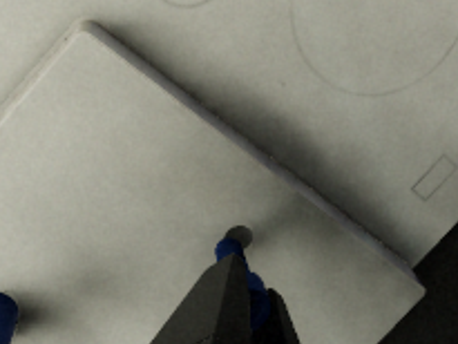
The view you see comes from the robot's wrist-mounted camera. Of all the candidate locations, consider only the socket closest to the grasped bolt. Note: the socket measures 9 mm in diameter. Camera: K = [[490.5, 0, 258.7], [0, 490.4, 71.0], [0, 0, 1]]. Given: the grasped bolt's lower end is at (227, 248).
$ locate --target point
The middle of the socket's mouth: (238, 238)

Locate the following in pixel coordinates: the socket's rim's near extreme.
(234, 227)

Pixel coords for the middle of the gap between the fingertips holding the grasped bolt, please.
(238, 279)

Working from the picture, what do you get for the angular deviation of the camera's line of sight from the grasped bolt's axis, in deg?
32.6°

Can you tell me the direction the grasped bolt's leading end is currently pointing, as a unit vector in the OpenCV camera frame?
[-0.22, -0.20, 0.95]

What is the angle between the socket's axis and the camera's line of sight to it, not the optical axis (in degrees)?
38.2°

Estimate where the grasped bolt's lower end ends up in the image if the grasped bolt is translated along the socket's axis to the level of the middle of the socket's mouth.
(226, 244)

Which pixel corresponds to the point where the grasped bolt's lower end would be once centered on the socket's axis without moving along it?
(239, 243)

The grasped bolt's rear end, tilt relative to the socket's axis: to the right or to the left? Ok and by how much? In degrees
Unclear from this view: probably between 9.0° left and 22.0° right. I'd look again from closer, or from another side.

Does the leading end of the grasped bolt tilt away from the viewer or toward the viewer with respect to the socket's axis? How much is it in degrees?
Unclear from this view: somewhere between 6.0° toward and 25.0° away. A closer look or another angle would help.
